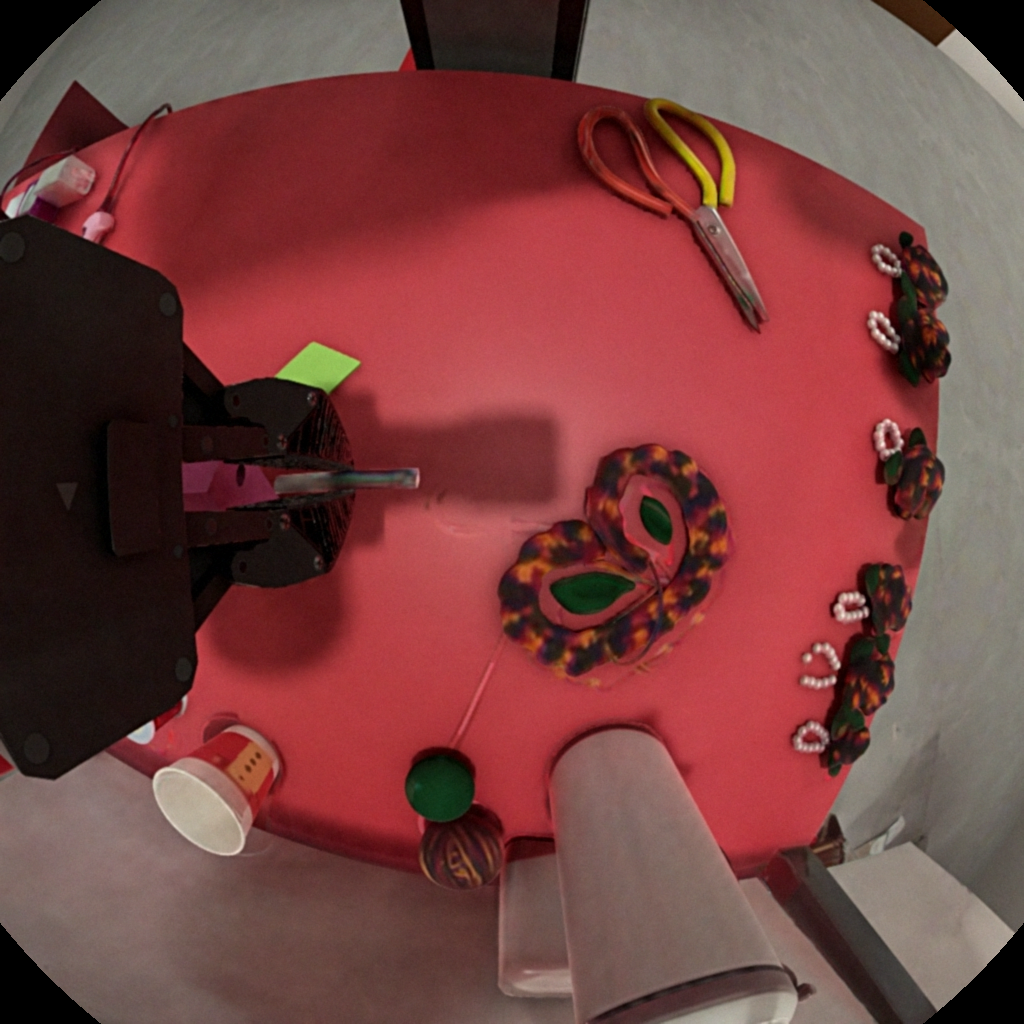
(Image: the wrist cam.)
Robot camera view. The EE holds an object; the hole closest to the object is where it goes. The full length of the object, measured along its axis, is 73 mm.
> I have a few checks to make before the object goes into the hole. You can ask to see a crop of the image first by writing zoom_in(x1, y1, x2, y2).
zoom_in(200, 400, 340, 540)
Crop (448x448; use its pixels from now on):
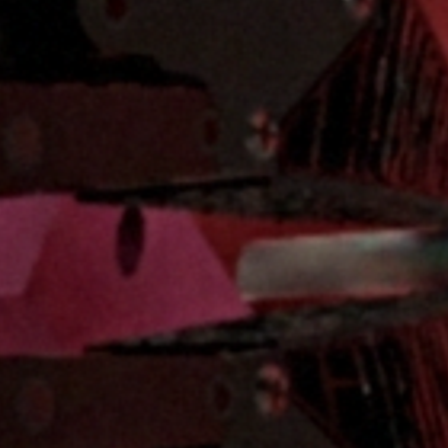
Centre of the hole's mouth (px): (130, 239)
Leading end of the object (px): (247, 270)
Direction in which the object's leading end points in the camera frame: [-0.99, 0.02, 0.10]
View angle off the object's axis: 54.7°
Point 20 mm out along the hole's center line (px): (235, 234)
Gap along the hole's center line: 23 mm
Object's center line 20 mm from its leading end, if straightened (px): (363, 267)
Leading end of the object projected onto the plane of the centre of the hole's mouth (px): (125, 274)
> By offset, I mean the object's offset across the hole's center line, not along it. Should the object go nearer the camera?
No
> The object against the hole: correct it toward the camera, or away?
away
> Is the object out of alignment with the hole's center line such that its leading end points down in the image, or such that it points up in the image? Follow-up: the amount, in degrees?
1.1° down
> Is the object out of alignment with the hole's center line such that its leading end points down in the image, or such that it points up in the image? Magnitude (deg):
1.1° down
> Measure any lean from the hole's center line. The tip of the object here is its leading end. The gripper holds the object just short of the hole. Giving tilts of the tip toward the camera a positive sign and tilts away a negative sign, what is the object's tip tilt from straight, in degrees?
-6.1°
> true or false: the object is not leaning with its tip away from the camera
false
